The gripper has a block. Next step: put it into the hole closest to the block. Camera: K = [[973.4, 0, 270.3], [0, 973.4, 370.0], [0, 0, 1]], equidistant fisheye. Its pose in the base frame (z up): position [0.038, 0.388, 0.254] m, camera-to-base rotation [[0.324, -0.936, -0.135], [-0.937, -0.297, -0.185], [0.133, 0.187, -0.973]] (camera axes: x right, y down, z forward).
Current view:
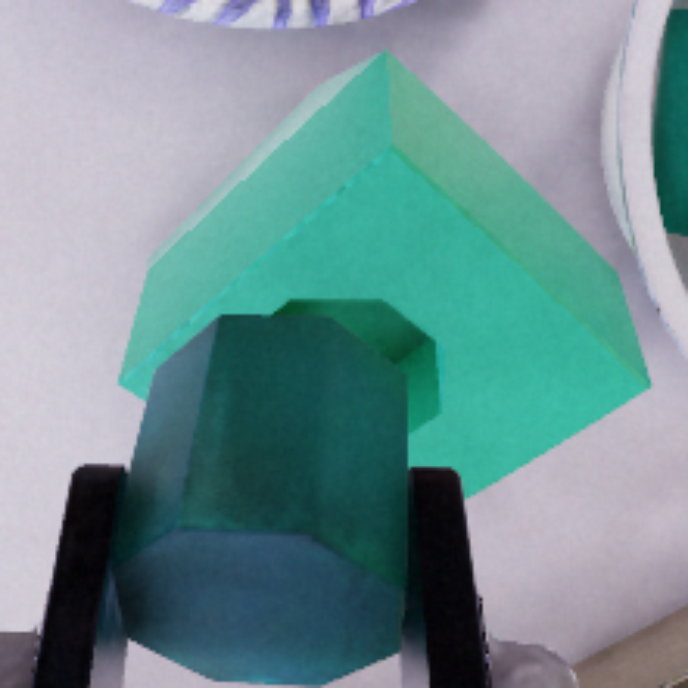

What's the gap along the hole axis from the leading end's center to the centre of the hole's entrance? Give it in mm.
27.4 mm
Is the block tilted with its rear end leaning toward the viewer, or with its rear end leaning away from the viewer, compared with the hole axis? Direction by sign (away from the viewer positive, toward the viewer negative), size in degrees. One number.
1
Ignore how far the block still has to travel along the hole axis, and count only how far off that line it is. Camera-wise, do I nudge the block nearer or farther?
farther
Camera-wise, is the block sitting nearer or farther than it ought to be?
nearer
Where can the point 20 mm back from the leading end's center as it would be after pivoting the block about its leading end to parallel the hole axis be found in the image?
(273, 506)
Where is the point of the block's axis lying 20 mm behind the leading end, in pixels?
(269, 506)
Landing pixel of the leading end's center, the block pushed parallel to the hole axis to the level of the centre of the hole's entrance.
(292, 298)
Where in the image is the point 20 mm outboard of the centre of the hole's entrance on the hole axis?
(335, 459)
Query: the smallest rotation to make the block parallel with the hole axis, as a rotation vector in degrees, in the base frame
[1, 1, 1]
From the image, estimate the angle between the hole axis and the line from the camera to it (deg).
44
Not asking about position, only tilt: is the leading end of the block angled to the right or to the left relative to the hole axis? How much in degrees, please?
1° right
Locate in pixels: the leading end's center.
(282, 407)
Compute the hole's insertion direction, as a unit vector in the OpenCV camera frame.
[0.07, -0.68, 0.73]
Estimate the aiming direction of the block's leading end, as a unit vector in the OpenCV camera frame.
[0.10, -0.69, 0.72]
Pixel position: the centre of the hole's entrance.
(338, 382)
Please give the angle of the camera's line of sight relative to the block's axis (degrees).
46
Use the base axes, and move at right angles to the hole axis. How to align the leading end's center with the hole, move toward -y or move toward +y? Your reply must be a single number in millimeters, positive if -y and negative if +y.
15.5
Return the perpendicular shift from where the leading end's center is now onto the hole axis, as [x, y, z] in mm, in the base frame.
[-13.0, -15.5, -8.9]
